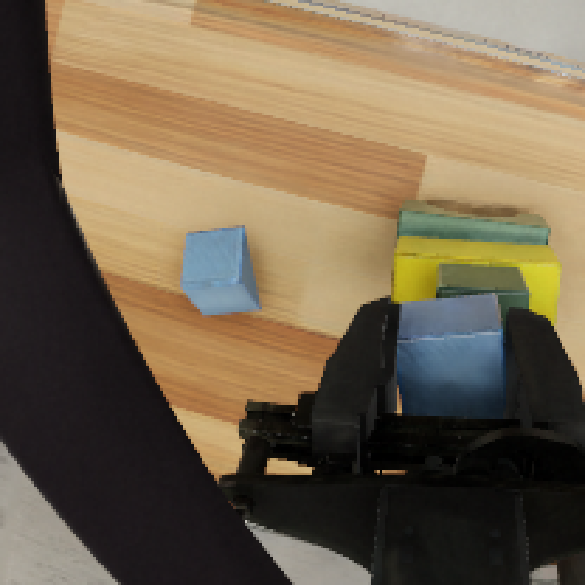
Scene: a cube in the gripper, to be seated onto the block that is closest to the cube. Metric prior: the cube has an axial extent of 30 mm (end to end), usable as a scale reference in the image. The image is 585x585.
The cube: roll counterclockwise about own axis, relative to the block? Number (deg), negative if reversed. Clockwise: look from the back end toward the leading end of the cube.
+9

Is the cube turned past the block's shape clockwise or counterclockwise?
counterclockwise

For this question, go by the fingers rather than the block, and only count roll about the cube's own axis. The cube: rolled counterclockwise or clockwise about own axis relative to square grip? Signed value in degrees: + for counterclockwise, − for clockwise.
+9

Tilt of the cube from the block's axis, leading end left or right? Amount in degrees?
0°
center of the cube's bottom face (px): (452, 340)
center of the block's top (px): (480, 333)
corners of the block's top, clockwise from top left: (436, 286), (531, 291), (523, 377), (431, 373)
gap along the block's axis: 0.6 cm
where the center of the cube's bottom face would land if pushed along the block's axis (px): (452, 333)
